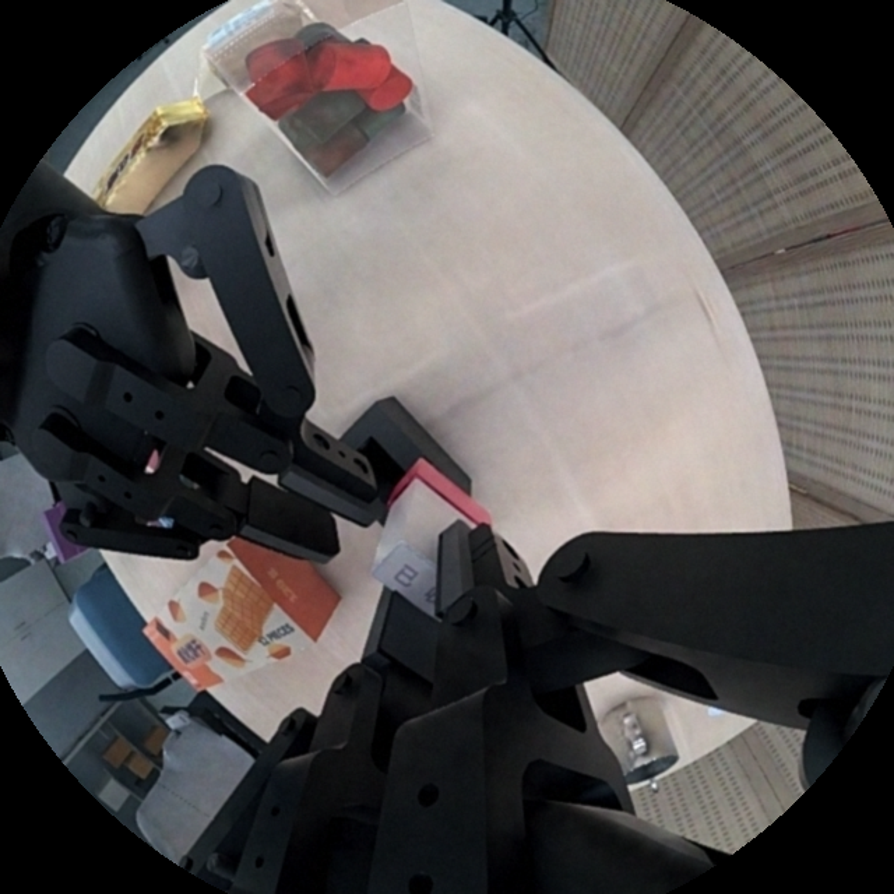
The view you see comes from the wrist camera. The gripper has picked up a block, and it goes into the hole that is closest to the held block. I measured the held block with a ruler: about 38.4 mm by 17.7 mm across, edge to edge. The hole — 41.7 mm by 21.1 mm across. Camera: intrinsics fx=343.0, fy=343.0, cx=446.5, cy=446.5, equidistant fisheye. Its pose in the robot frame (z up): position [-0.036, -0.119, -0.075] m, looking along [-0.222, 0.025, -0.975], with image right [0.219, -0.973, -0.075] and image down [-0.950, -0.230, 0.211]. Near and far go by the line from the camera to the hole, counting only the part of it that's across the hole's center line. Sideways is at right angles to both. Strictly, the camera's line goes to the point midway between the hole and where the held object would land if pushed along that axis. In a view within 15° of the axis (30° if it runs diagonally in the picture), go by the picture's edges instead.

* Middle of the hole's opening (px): (385, 478)
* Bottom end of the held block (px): (443, 501)
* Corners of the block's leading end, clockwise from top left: (421, 456), (490, 513), (463, 541), (394, 488)
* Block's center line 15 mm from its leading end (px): (442, 515)
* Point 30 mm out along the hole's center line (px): (368, 499)
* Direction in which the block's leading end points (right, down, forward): [0.01, -0.21, 0.98]
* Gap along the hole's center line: 27.5 mm
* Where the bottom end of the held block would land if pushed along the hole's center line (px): (447, 481)
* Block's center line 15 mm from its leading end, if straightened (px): (439, 515)
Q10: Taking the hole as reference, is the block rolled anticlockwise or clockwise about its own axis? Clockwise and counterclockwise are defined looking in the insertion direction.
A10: Anticlockwise
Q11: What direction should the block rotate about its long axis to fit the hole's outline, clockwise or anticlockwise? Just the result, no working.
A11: Clockwise
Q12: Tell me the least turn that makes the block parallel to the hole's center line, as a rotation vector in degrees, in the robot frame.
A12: [-4, -1, 0]
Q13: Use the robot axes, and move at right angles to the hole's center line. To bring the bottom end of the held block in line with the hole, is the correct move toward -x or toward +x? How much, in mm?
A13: 6.6 mm -x
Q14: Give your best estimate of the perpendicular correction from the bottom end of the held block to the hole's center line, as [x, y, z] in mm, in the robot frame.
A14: [-6.6, 31.1, 0.0]
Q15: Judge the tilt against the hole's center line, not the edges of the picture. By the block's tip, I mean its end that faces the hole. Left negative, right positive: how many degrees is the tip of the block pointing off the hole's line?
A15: -3°
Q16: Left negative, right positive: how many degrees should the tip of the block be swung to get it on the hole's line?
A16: 3°
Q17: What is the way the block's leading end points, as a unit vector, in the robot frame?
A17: [-0.01, 0.07, -1.00]
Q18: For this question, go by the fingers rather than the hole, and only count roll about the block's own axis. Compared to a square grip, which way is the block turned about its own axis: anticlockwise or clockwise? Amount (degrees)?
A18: 7° anticlockwise
